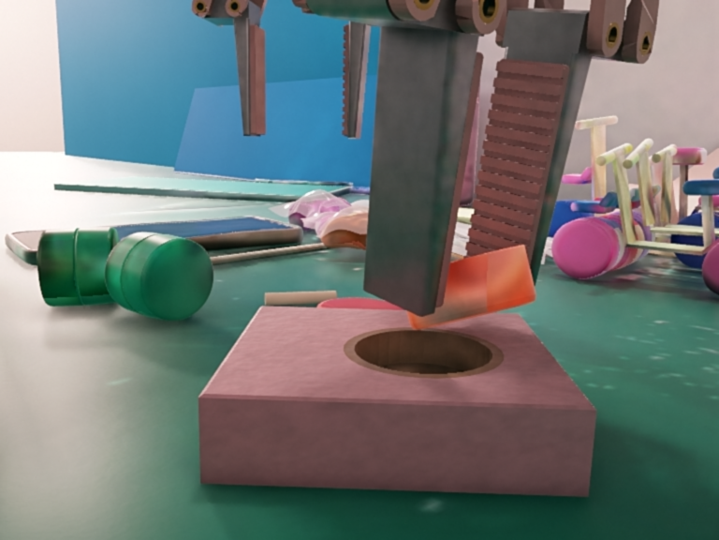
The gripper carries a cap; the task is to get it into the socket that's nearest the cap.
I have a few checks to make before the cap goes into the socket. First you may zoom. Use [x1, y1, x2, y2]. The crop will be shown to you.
[230, 80, 630, 480]
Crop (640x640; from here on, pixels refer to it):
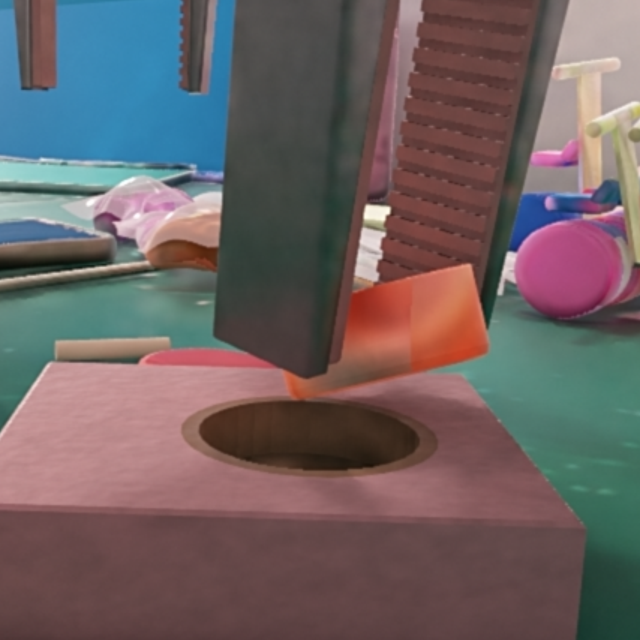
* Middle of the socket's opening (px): (307, 431)
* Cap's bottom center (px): (389, 378)
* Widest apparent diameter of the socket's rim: 221 px
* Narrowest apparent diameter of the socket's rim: 69 px
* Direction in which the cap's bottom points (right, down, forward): [0.23, 0.97, -0.09]
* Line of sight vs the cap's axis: 89°
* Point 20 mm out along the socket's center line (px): (312, 304)
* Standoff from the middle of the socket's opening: 7 mm
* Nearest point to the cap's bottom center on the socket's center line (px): (309, 387)
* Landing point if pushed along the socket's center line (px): (387, 421)
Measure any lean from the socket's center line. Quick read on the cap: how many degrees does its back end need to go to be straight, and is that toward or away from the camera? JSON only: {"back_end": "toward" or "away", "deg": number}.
{"back_end": "toward", "deg": 15}
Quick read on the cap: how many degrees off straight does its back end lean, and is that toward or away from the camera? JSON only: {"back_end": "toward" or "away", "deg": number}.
{"back_end": "away", "deg": 15}
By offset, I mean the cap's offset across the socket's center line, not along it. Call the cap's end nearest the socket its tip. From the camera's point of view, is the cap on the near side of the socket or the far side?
The far side.
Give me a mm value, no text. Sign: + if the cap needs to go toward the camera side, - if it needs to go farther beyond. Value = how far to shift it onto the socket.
8
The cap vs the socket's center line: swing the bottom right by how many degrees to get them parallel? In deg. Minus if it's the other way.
-17
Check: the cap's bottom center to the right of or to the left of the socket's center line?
Right
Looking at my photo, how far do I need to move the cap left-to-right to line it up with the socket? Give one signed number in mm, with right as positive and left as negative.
-12 mm
